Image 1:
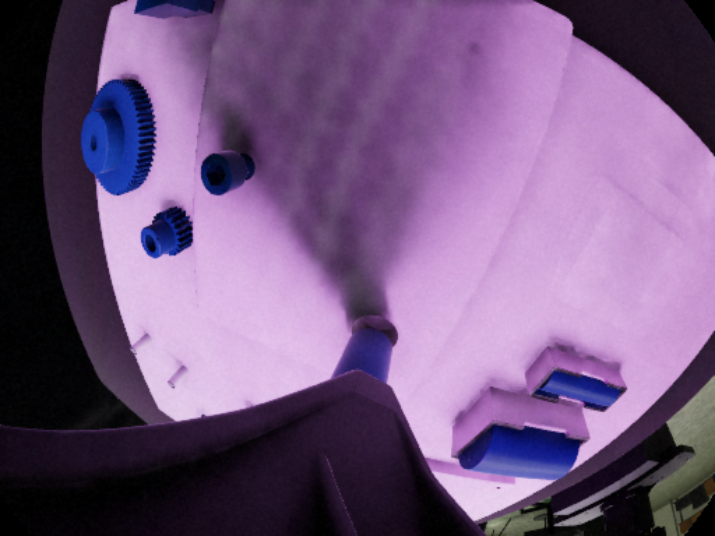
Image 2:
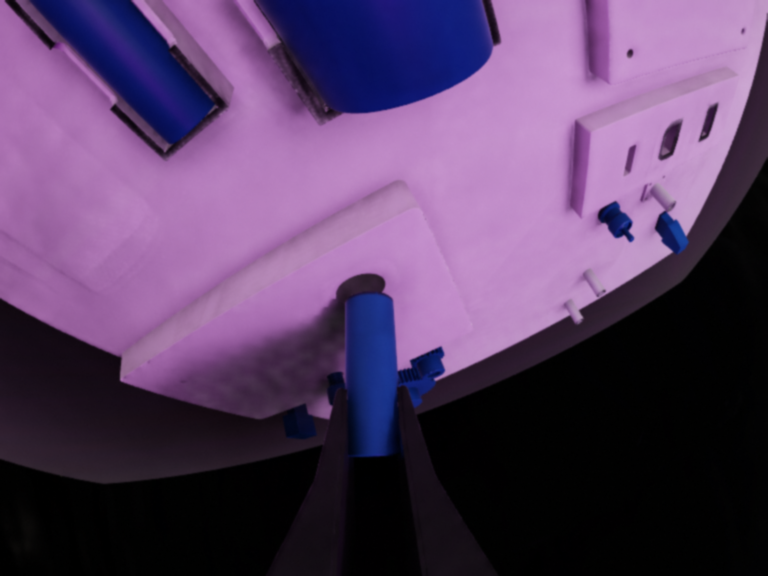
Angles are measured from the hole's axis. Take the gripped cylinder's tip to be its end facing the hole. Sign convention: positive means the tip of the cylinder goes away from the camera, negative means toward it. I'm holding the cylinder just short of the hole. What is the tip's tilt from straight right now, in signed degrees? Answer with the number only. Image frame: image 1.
15.1
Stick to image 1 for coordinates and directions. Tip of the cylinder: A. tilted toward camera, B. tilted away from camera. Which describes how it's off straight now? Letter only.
B
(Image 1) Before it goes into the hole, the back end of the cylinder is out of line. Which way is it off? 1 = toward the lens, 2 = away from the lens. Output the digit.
1
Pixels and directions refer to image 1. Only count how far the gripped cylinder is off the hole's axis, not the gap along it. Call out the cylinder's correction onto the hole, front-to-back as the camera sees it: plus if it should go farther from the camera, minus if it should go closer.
-1.6 mm
